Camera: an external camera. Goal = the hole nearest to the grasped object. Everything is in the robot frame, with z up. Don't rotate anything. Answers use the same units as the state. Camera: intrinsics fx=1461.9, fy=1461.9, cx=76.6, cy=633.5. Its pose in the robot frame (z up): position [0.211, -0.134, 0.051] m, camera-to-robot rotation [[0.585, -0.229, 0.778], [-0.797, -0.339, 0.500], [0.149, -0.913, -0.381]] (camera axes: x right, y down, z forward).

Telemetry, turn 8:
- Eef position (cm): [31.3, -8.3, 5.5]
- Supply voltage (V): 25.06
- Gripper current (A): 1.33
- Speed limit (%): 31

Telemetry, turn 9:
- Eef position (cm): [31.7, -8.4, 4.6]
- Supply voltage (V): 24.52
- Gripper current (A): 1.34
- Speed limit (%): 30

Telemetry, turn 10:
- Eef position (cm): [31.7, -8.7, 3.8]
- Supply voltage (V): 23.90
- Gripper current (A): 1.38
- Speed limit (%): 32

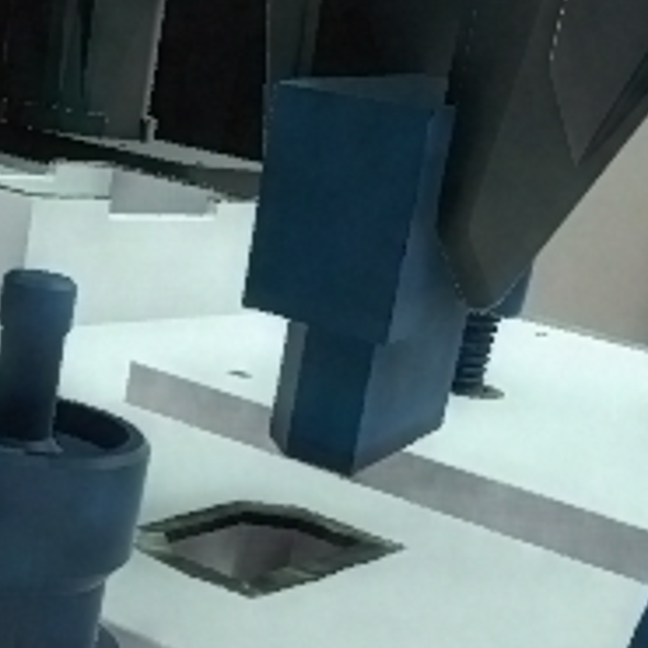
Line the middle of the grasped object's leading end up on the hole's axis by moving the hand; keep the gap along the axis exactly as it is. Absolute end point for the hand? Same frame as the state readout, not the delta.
[30.9, -8.4, 3.8]
